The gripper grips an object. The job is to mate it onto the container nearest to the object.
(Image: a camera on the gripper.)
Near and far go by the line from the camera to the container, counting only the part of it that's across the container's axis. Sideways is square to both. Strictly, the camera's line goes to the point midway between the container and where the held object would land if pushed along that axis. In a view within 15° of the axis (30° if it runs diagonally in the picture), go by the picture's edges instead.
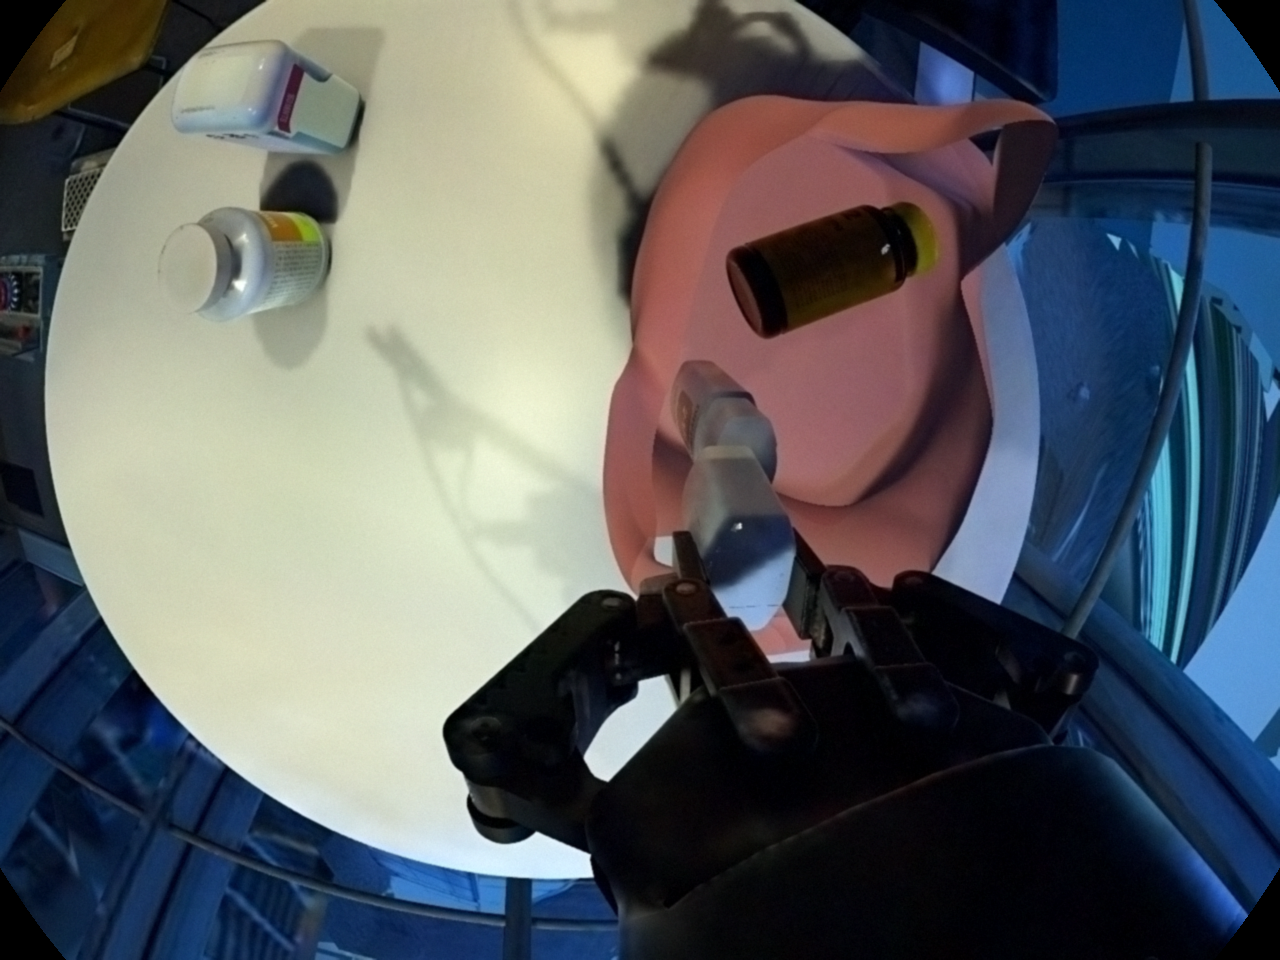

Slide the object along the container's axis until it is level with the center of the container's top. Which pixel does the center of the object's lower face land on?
[716, 491]

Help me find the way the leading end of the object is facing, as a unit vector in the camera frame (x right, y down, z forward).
[-0.04, -0.49, 0.87]

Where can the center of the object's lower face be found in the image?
[721, 501]

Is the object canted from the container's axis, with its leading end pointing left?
No

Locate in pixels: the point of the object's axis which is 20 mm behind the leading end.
[732, 533]

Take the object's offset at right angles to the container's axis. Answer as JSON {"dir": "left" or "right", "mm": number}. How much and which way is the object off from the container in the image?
{"dir": "left", "mm": 14}

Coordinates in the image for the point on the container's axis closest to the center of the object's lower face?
[751, 476]

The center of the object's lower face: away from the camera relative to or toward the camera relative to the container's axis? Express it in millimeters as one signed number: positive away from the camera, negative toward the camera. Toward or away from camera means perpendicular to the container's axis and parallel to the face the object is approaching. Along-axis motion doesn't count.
3

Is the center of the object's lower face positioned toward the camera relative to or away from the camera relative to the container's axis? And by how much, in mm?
3 mm away

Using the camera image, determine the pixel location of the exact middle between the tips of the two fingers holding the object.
[731, 556]

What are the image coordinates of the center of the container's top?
[745, 467]

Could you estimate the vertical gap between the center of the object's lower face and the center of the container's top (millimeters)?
9

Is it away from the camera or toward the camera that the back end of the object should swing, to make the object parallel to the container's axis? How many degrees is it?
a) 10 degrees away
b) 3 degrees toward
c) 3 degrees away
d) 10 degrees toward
b

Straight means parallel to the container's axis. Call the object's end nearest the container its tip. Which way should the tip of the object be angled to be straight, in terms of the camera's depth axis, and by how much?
Away from the camera, 3°
